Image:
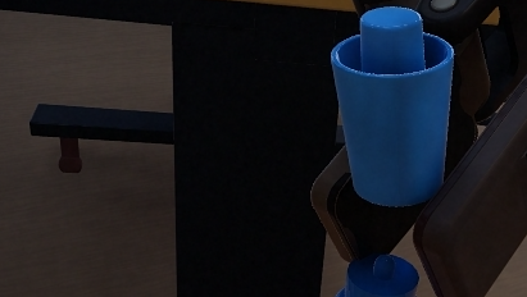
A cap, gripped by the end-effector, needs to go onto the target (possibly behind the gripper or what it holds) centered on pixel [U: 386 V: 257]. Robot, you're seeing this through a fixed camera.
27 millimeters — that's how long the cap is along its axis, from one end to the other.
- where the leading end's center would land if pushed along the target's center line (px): (387, 256)

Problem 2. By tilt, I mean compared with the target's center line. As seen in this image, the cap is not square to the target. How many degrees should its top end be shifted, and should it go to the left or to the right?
9.5 degrees, to the right
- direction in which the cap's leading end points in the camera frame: [0.00, 0.81, 0.59]
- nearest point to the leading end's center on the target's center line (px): (397, 184)

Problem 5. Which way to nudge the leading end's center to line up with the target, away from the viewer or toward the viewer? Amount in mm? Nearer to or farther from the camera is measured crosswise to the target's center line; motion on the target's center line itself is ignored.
toward, 0.3 mm
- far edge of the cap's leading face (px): (401, 161)
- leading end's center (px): (398, 183)
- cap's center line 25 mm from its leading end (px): (391, 32)

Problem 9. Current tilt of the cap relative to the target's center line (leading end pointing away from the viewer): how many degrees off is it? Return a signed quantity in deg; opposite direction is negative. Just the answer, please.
1.2

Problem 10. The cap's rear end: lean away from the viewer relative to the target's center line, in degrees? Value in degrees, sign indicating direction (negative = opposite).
-1.2

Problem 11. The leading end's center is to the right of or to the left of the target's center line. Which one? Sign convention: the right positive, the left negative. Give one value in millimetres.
0.2
